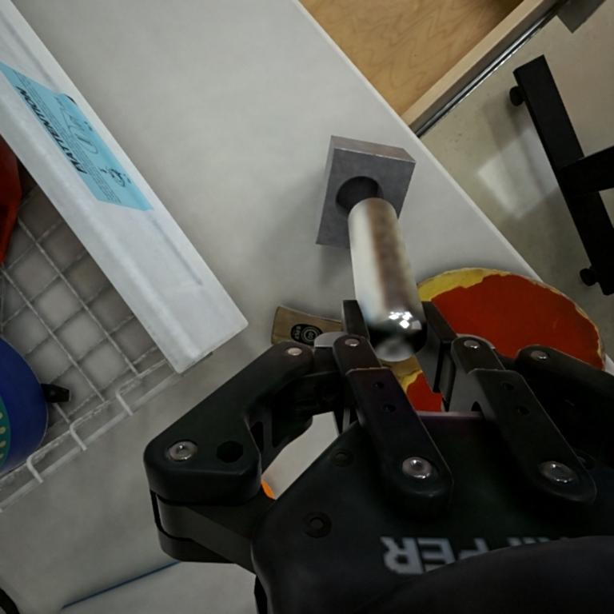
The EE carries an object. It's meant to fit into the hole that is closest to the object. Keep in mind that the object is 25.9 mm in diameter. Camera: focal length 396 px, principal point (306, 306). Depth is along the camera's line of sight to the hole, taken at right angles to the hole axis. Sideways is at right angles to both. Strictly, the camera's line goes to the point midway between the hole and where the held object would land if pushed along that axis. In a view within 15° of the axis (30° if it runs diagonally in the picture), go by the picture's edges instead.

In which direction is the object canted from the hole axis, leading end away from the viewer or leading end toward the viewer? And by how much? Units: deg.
9.2° toward
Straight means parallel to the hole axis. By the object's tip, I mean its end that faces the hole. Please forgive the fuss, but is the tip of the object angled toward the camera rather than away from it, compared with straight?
Yes
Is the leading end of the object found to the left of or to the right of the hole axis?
Right
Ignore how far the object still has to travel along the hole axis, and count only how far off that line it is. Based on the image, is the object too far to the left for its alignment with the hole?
No
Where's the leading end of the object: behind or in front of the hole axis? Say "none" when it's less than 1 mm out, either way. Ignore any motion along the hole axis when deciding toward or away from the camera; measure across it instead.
Behind
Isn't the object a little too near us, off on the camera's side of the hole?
No
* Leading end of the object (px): (371, 218)
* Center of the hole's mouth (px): (359, 200)
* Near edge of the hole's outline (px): (351, 177)
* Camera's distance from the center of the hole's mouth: 24.1 cm
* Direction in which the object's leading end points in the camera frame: [0.02, -0.68, 0.73]
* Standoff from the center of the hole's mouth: 20.8 mm
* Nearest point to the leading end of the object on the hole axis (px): (363, 212)
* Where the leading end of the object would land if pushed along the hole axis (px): (366, 205)
